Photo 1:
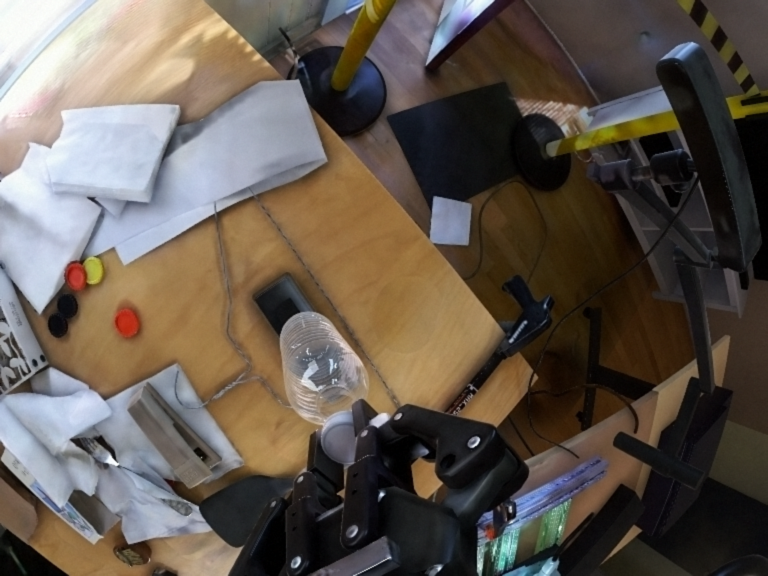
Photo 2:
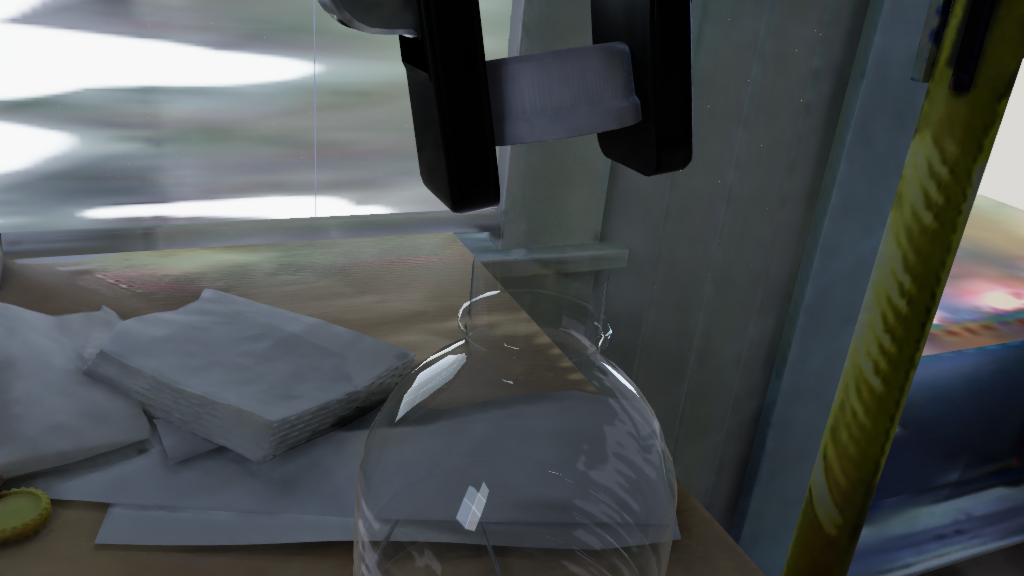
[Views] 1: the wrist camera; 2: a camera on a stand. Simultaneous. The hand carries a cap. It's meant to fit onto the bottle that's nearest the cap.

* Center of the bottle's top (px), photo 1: (336, 405)
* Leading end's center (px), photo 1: (347, 433)
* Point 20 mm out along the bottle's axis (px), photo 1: (342, 419)
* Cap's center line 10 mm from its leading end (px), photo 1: (346, 441)
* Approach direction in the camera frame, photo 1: [-0.31, -0.11, 0.95]
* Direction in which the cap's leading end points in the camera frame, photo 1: [-0.04, -0.05, 1.00]
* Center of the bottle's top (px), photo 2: (535, 317)
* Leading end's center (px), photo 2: (552, 132)
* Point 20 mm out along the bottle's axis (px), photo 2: (547, 211)
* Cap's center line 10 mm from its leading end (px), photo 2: (543, 67)
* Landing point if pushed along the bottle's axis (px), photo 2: (530, 322)
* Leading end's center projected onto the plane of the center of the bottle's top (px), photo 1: (336, 408)
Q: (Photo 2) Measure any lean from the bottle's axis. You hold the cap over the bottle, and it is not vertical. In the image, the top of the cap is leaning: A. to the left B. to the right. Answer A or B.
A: A
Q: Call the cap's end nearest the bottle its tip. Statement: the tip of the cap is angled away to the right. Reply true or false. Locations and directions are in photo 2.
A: true
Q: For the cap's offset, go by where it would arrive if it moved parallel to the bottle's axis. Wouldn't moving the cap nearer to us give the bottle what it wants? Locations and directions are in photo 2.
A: No
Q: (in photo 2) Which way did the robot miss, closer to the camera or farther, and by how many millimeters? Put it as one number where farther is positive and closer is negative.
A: -2.0 mm
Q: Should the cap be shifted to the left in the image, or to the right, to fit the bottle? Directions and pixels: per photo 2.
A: It should be shifted to the right.
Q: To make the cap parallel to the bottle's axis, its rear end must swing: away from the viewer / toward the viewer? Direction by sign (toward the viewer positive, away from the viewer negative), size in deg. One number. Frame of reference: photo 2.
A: 8
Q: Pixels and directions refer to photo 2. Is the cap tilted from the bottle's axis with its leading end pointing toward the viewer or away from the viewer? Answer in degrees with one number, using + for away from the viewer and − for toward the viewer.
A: -8
